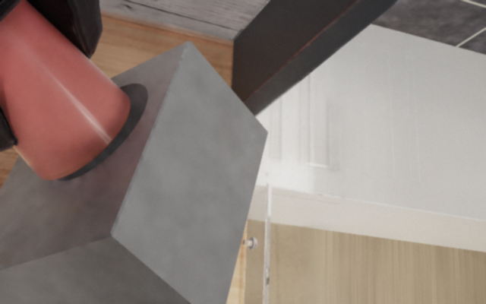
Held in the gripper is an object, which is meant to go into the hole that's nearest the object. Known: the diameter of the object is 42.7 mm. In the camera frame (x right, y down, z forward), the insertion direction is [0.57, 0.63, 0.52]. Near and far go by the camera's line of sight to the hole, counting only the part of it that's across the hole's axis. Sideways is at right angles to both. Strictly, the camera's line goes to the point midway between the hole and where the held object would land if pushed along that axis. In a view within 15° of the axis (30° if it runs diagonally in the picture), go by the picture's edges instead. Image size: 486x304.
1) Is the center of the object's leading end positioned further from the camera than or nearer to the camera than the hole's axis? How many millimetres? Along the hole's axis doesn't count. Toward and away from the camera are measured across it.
2.3 mm further

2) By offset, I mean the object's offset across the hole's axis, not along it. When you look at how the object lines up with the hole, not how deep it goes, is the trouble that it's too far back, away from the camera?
Yes

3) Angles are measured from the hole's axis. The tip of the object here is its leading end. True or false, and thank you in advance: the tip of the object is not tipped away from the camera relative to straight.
False

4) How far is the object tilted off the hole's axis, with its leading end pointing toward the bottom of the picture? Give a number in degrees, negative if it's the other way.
3.0

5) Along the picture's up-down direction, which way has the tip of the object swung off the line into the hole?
Downward

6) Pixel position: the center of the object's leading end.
[82, 134]

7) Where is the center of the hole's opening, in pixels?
[98, 130]

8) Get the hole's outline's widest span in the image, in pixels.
129

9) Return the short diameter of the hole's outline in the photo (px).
49

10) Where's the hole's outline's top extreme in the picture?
[143, 85]

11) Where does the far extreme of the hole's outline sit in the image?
[81, 115]

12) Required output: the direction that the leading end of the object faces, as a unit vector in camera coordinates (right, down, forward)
[0.52, 0.66, 0.55]

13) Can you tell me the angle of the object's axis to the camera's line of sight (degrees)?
66.3

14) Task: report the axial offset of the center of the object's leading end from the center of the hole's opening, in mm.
2.1

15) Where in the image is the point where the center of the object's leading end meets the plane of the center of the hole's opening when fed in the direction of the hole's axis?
[86, 138]

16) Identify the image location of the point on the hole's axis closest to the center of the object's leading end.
[94, 126]

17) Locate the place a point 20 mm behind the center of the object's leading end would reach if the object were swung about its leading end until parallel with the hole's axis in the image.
[42, 97]
